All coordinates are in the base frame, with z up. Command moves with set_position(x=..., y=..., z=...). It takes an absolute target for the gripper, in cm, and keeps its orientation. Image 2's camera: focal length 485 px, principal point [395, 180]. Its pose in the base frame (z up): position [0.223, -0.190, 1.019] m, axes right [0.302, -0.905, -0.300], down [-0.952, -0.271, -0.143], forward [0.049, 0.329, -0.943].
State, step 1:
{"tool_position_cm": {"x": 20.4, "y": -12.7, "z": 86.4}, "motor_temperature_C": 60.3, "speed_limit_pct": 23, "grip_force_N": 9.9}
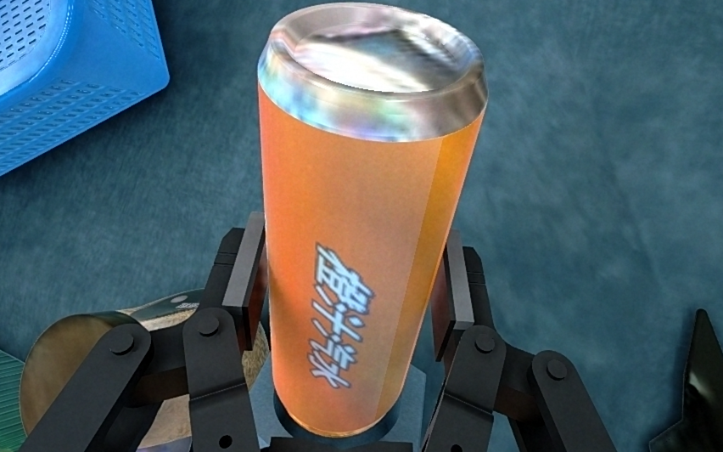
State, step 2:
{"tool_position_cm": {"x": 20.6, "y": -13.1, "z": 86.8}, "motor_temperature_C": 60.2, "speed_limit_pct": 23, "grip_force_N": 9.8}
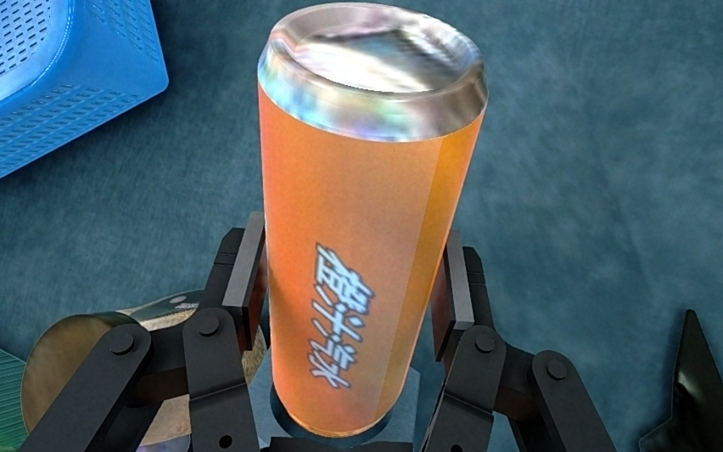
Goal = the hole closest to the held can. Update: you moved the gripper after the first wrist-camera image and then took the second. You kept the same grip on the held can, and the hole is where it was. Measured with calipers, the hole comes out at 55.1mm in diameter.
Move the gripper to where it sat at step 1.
set_position(x=20.4, y=-12.7, z=86.4)
